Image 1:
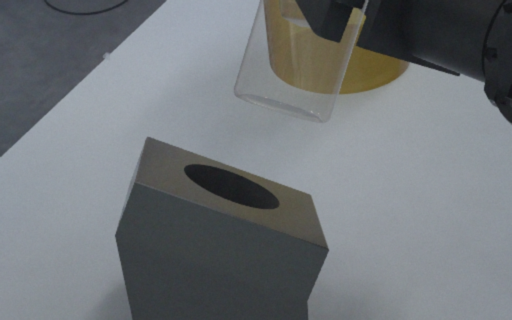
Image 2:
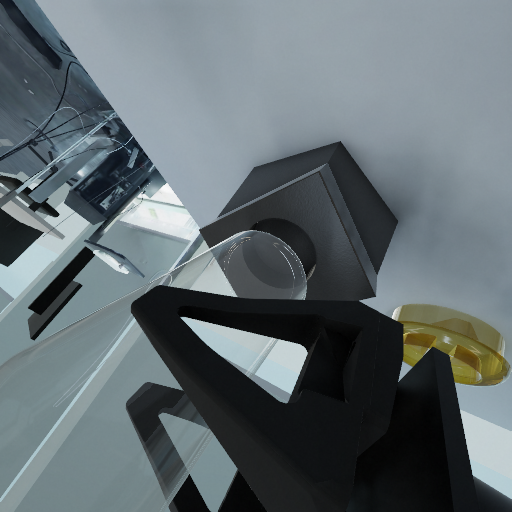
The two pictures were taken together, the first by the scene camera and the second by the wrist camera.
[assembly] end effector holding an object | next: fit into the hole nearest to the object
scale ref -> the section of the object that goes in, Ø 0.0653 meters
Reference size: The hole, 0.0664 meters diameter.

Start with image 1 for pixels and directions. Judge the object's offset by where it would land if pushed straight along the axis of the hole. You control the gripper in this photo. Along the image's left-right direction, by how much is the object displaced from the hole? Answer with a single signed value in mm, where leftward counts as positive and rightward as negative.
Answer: -10.8 mm
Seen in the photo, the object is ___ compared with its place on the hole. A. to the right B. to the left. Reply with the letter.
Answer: A
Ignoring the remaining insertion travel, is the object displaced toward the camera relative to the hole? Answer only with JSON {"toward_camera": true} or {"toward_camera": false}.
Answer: {"toward_camera": false}
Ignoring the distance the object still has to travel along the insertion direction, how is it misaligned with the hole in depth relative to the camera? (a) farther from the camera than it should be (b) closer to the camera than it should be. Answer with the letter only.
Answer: a
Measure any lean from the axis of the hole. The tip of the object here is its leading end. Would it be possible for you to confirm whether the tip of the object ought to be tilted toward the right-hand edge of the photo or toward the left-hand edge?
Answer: It ought to be tilted toward the left-hand edge.
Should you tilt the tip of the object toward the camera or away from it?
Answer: away
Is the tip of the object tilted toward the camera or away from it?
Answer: toward
